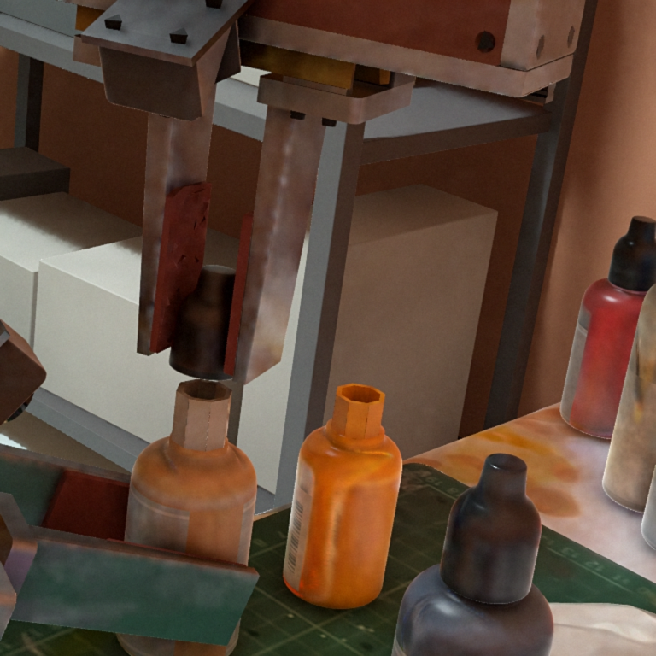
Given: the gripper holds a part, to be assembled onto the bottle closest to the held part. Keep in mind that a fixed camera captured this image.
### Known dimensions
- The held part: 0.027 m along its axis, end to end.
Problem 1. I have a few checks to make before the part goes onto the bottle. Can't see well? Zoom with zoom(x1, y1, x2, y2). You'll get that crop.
zoom(90, 190, 320, 420)
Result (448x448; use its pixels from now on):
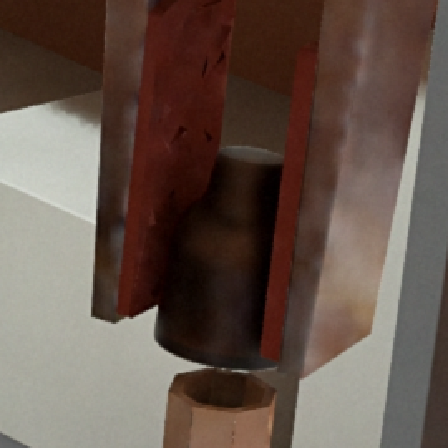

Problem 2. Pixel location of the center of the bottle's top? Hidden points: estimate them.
[222, 389]

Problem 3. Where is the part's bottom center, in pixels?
[224, 347]

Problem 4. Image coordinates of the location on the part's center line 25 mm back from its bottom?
[251, 170]

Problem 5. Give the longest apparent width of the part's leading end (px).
143 px

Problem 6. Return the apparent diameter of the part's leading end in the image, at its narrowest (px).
45 px

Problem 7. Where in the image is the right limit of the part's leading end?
[295, 357]

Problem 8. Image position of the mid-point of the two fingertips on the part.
[233, 318]

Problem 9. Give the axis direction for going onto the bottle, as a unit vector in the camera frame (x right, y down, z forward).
[-0.13, 0.92, 0.36]

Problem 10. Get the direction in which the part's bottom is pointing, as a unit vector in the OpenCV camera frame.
[-0.17, 0.95, 0.28]

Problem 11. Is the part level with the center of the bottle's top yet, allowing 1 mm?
No

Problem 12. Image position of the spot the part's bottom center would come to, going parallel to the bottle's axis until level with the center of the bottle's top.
[220, 379]

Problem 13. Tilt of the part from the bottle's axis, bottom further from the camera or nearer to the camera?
Nearer

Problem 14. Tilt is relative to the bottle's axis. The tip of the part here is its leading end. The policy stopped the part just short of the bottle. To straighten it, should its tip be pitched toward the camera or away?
Its tip should be pitched away from the camera.

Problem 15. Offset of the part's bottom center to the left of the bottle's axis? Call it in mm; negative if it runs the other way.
0

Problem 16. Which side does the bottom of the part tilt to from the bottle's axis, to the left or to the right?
Left

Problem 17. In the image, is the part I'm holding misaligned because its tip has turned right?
No

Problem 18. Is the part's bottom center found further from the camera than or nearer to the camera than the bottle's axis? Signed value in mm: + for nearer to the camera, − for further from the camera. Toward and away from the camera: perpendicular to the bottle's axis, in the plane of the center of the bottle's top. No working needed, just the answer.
-3
